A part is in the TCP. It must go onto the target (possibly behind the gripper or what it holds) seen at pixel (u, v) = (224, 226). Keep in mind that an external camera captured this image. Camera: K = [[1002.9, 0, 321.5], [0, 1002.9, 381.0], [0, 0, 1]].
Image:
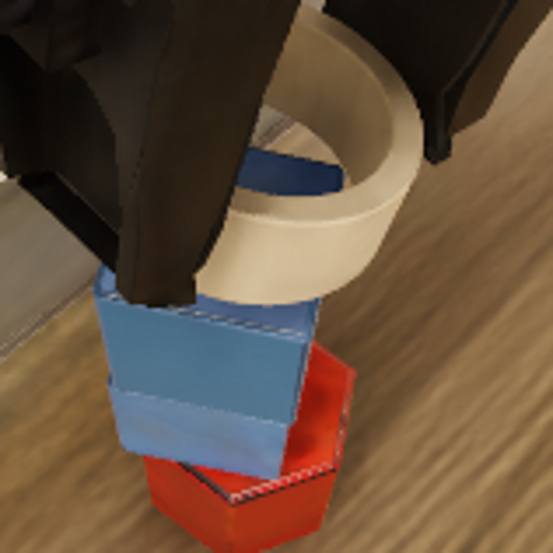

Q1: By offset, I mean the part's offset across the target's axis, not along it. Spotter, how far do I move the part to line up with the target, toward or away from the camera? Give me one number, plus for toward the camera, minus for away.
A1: +1.8 mm
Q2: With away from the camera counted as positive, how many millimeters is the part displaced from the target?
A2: 1.8 mm
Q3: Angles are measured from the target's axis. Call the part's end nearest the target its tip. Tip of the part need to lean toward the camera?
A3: No
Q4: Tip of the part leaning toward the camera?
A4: Yes
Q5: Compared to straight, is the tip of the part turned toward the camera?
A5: Yes
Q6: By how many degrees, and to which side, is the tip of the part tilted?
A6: 11° to the left
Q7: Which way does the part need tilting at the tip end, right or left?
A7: Right
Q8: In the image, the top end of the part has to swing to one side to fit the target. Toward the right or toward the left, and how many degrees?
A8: Toward the left, 11°
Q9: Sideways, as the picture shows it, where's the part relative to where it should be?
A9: Too far right
